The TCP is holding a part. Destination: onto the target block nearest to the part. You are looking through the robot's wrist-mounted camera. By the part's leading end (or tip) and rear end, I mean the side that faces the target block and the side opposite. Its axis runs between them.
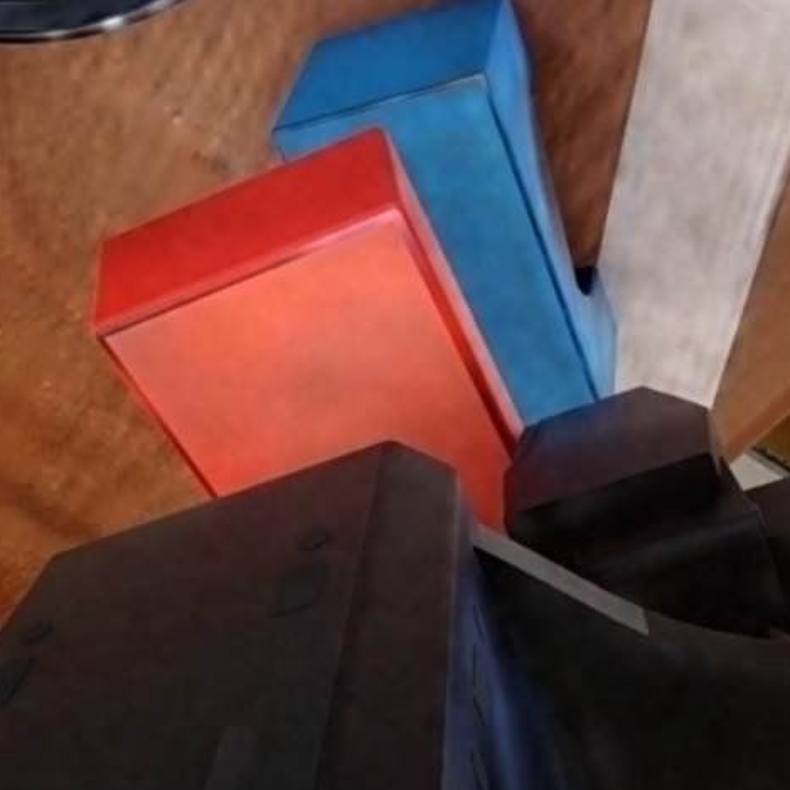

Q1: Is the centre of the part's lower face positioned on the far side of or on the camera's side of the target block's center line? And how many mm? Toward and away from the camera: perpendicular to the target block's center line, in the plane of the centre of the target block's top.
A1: Camera's side, 0.7 mm
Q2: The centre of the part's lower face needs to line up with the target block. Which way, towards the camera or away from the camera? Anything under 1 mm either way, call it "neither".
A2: neither
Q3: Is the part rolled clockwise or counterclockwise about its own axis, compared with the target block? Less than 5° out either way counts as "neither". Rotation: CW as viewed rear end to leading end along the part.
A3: neither
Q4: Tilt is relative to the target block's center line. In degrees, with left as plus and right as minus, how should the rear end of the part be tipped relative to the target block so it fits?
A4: +16°
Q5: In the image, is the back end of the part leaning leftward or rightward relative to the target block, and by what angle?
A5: Rightward, 16°
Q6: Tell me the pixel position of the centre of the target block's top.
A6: (451, 297)
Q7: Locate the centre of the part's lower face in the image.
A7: (413, 490)
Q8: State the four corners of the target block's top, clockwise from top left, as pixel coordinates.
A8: (264, 130), (485, 69), (616, 442), (425, 474)
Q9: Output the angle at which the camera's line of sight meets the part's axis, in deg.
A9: 45°
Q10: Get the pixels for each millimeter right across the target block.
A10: 7.4
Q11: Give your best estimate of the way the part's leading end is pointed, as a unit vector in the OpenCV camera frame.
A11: [-0.12, -0.63, 0.77]
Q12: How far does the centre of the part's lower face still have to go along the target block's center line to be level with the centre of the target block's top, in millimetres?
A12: 38.3 mm
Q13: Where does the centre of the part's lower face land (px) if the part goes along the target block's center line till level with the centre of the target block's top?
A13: (456, 293)
